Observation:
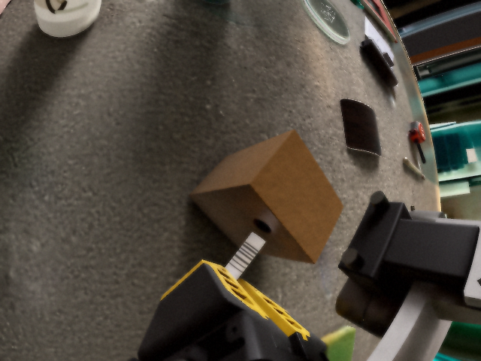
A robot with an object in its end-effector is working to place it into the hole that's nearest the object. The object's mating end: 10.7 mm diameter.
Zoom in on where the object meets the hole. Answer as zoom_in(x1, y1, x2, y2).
zoom_in(190, 200, 290, 300)
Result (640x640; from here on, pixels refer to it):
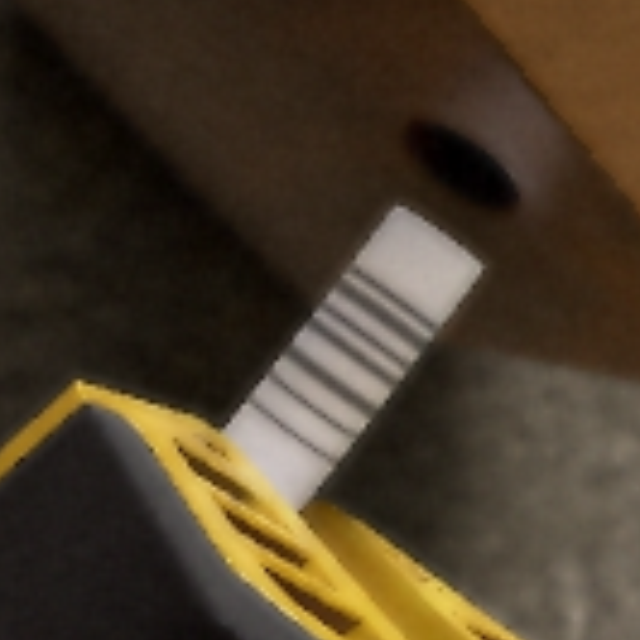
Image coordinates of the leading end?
(439, 237)
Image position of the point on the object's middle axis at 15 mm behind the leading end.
(348, 358)
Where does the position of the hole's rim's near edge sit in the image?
(476, 143)
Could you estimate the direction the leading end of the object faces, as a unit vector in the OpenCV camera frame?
[0.60, -0.76, 0.23]
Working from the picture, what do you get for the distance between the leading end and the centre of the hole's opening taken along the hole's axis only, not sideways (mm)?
5.5
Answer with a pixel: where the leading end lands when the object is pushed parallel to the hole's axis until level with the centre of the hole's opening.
(469, 194)
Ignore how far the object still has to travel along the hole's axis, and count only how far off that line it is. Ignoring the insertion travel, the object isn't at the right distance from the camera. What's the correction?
Bring it closer to the camera.
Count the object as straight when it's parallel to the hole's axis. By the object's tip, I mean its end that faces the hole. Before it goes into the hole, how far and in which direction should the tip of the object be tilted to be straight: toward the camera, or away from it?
15° away from the camera
